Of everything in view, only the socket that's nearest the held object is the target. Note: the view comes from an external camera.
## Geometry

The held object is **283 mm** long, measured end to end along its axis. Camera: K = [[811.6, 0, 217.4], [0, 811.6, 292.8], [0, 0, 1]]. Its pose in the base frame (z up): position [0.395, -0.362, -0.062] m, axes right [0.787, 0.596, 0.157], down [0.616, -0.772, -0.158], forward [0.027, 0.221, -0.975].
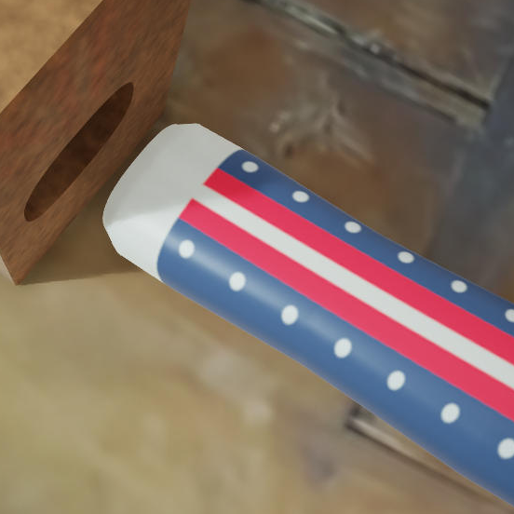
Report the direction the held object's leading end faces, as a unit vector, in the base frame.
[-0.94, -0.01, -0.34]
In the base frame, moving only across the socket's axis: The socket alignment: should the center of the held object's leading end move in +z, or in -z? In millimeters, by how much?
0 mm
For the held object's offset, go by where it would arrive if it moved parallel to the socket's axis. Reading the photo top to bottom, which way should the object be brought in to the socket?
Toward the bottom
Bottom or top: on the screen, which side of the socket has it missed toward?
top
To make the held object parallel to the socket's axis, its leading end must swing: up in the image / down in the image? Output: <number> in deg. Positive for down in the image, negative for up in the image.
-6
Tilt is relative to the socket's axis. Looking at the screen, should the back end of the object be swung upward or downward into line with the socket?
downward
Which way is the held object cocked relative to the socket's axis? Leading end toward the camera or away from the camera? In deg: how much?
away, 19 degrees
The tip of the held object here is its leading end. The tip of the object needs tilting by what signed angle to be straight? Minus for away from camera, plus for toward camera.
+19°
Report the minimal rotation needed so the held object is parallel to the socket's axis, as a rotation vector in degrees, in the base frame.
[0, 20, 0]
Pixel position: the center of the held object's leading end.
[140, 178]
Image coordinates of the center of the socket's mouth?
[80, 153]
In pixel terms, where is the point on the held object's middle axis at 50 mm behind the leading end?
[346, 305]
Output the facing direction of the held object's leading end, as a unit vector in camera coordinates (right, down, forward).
[-0.80, -0.52, 0.31]
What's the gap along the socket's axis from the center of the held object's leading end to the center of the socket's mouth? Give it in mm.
13 mm
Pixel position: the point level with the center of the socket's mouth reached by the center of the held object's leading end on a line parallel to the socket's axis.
[91, 139]
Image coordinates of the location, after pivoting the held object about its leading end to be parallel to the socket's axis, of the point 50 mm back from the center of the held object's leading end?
[330, 327]
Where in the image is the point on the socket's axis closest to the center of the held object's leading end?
[129, 191]
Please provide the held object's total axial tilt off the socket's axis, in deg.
20 degrees
